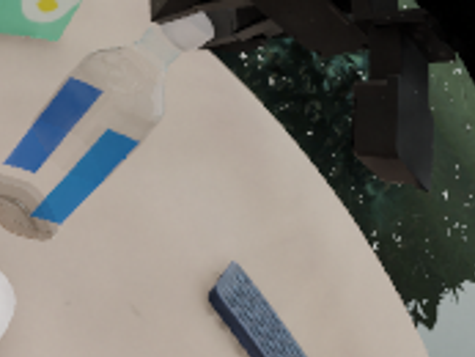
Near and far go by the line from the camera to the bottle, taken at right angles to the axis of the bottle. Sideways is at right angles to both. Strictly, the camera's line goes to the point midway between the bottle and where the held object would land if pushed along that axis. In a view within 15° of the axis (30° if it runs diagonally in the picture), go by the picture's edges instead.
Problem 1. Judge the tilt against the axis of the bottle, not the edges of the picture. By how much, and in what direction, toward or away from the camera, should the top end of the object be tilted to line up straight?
12° away from the camera
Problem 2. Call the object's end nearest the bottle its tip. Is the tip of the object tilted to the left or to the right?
The tip is tilted to the left.
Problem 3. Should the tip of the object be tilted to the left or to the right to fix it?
The tip should be tilted to the right.
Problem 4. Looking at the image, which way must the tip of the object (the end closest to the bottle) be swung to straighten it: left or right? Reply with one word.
right
